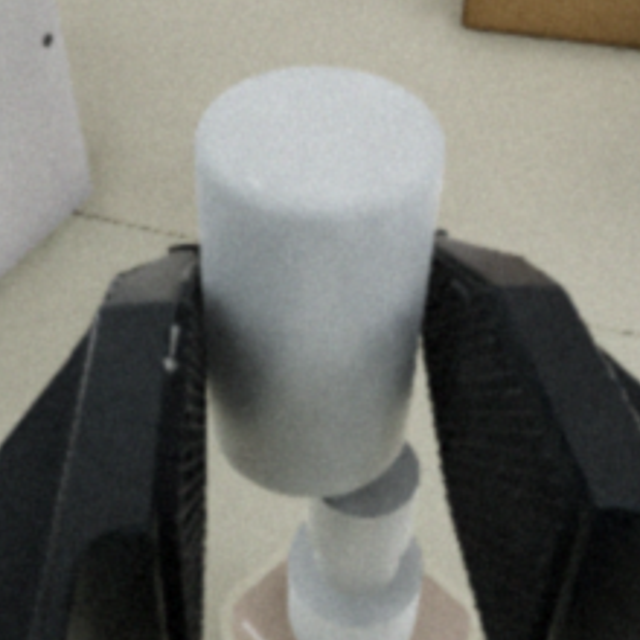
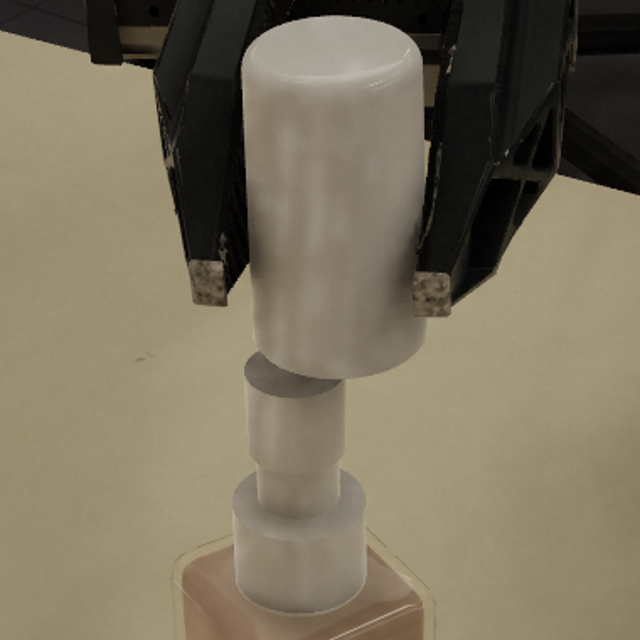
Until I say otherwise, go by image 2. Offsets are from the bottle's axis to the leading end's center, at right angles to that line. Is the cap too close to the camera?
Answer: Yes.
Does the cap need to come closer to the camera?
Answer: No.
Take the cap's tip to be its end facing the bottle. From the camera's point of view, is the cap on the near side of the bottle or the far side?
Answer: The near side.
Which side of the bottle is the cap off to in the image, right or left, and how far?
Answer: Right, 6.4 mm
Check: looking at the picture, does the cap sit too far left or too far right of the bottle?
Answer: Too far right
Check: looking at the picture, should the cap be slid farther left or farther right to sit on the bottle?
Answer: Farther left
